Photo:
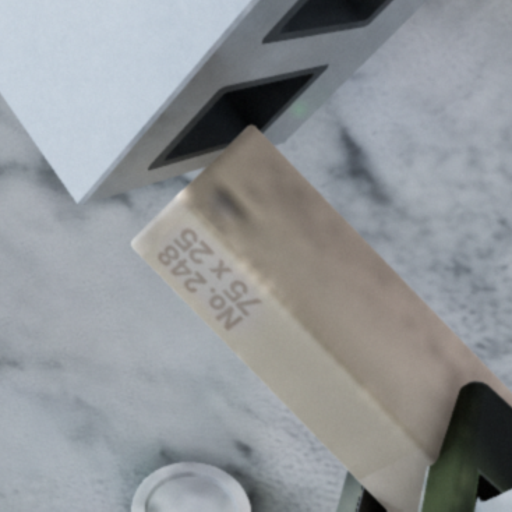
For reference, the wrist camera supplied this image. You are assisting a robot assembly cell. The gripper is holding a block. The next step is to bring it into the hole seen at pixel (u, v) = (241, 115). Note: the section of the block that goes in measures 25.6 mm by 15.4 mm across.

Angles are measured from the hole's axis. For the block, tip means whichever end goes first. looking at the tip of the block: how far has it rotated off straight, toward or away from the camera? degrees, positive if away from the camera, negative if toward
-15°
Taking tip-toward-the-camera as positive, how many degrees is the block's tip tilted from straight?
15 degrees
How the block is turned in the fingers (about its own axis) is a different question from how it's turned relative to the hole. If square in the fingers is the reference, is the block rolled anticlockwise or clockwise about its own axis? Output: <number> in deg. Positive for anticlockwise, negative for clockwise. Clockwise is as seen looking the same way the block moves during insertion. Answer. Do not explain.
8
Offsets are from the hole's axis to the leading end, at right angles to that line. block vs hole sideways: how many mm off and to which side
12.6 mm, left
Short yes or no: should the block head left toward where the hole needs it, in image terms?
No
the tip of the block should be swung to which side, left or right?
right
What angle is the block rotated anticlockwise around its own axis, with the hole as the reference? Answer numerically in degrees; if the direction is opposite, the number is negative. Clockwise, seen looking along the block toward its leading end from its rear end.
7
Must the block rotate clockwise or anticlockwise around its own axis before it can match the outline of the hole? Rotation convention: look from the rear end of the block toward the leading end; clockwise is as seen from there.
Clockwise
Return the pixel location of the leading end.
(191, 181)
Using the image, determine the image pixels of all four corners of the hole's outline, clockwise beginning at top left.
(223, 92), (316, 72), (256, 134), (161, 161)
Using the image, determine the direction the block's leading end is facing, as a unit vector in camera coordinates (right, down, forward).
[-0.70, -0.71, 0.01]
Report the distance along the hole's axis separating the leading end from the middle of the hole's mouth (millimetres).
3.8
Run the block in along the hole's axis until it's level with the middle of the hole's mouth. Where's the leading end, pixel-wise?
(177, 162)
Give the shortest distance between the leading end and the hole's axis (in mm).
12.6
